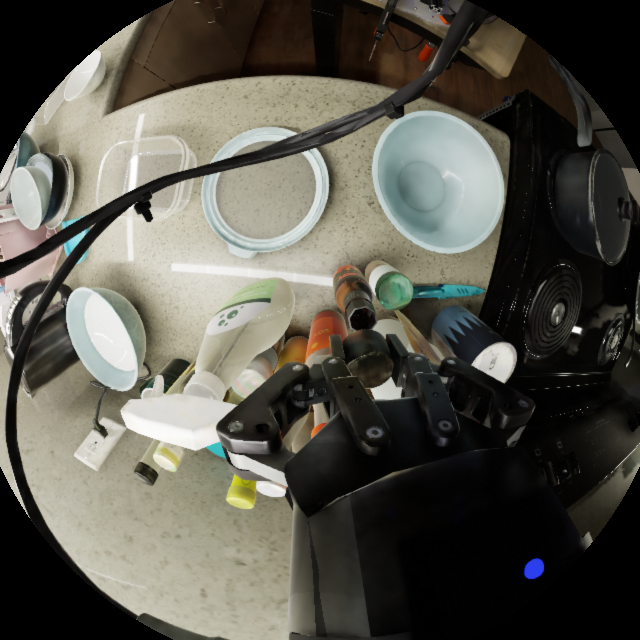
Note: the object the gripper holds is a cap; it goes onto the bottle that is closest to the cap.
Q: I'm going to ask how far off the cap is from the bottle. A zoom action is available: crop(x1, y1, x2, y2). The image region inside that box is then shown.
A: crop(300, 280, 420, 400)
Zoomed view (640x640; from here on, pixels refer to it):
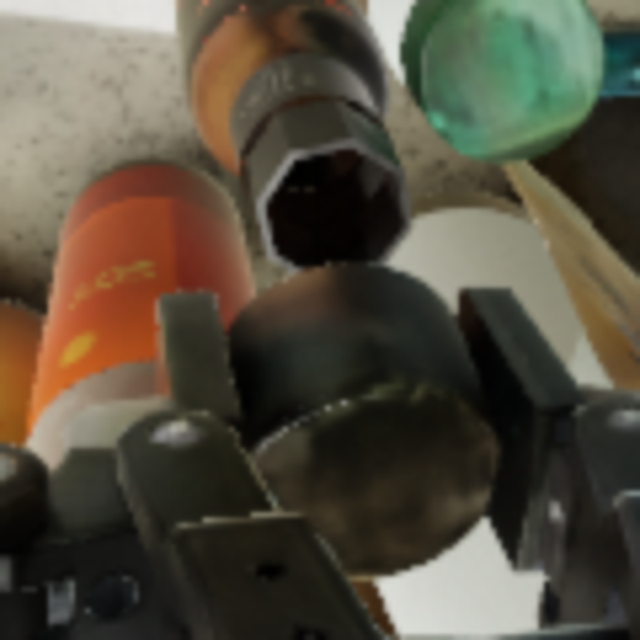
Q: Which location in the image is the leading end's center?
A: (338, 364)
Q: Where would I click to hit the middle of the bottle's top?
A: (335, 214)
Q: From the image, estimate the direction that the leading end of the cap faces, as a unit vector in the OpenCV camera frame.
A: [-0.01, -0.54, 0.84]
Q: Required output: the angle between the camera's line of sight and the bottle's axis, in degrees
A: 25.0
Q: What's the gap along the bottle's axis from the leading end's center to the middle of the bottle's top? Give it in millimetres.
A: 55.5 mm
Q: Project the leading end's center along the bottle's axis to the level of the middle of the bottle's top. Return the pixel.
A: (293, 202)
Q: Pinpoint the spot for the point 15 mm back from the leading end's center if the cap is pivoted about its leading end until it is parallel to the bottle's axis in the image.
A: (354, 425)
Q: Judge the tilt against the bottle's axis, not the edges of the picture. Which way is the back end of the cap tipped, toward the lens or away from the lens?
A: Away from the lens
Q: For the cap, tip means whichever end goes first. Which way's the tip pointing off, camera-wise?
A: Toward the camera.
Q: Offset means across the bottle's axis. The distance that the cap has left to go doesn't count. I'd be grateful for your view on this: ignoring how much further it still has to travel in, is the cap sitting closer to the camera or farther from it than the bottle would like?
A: closer
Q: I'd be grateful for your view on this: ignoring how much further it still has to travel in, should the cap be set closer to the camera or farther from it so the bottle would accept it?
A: farther
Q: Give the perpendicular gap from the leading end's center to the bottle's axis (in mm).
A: 7.7
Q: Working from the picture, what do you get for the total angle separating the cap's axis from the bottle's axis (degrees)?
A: 9.3
